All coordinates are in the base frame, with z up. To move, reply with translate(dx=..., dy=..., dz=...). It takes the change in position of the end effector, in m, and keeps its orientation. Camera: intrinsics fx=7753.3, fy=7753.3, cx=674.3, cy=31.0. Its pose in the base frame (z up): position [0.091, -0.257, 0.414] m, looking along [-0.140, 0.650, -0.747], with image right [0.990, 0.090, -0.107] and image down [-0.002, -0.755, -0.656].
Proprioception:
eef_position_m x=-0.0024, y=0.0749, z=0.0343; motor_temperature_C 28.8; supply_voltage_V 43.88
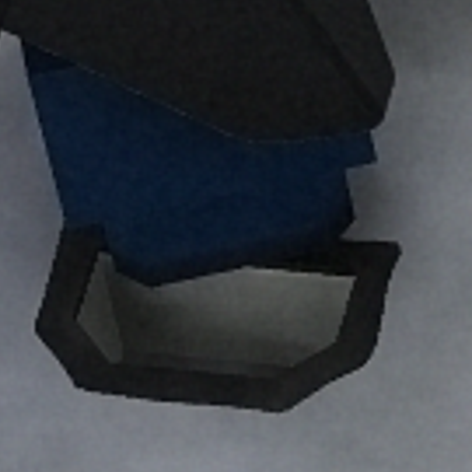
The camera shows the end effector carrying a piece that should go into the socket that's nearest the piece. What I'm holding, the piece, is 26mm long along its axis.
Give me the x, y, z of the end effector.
x=-0.0024, y=0.0749, z=0.0343
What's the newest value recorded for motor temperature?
28.8 C
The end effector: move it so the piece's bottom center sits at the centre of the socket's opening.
translate(dx=-0.0008, dy=-0.0070, dz=-0.0008)
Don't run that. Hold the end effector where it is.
translate(dx=0.0000, dy=0.0000, dz=0.0000)
